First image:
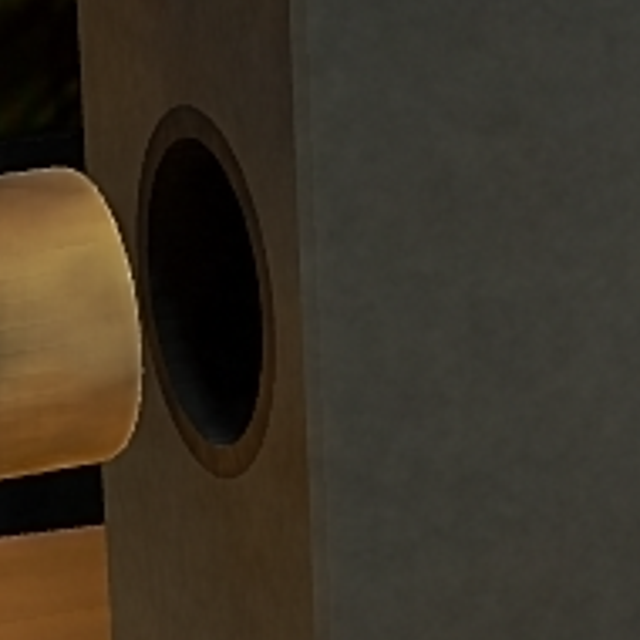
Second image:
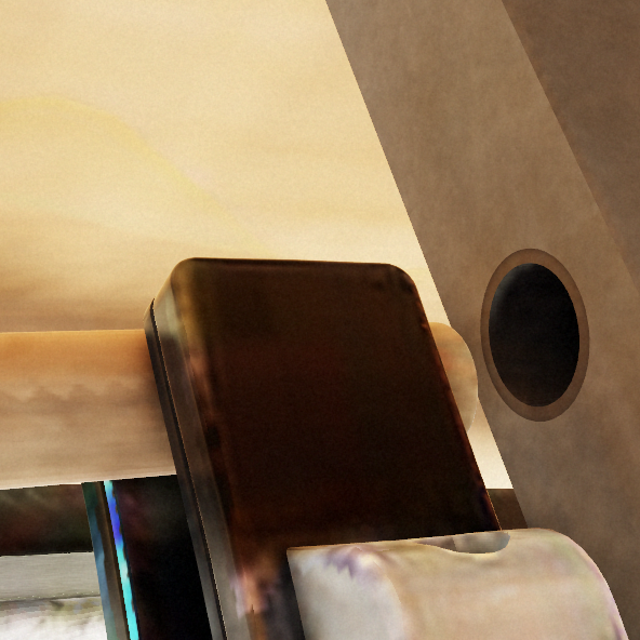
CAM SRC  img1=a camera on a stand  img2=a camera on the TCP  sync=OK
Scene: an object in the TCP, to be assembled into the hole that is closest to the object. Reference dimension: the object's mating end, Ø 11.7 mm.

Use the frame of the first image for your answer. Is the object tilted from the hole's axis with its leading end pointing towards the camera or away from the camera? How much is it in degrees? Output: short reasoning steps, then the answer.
If it were straight, the object would be seen about 71° from end-on
It's seen about 73° from end-on
Its rear end leans 73 - 71 = 2° away from the camera, so its leading end points towards the camera
Answer: Towards, 2°
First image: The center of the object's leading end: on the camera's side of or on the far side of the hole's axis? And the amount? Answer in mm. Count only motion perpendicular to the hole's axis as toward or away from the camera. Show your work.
The first image: leading end at [98, 311], hole at [202, 292]
The second image: leading end at [443, 385], hole at [532, 334]
Let g be the gap along the axis, d the offset away from the first image's camera, and s the offset downward in the first image
s ≈ 0.2 mm
In the first image it looks 4.1 mm out along the axis: 0.94 g + 0.35 d = 4.1
In the second image it looks 8.3 mm out along the axis: 0.78 g - 0.47 d + 0.41 s = 8.3
Solving: g = 6.7 mm, d = -6.3 mm
Answer: Camera's side, 6.3 mm
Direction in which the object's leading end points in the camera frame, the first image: [0.92, -0.14, 0.36]
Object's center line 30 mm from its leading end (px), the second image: [132, 401]
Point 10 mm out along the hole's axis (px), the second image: [441, 341]
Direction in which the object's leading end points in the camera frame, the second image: [0.85, 0.02, 0.53]
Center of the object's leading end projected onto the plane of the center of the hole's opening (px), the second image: [503, 380]
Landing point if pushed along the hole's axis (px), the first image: [258, 289]
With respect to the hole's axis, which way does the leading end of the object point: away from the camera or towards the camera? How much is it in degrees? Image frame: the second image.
0°
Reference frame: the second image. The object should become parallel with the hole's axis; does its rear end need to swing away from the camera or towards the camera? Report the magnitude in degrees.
0°
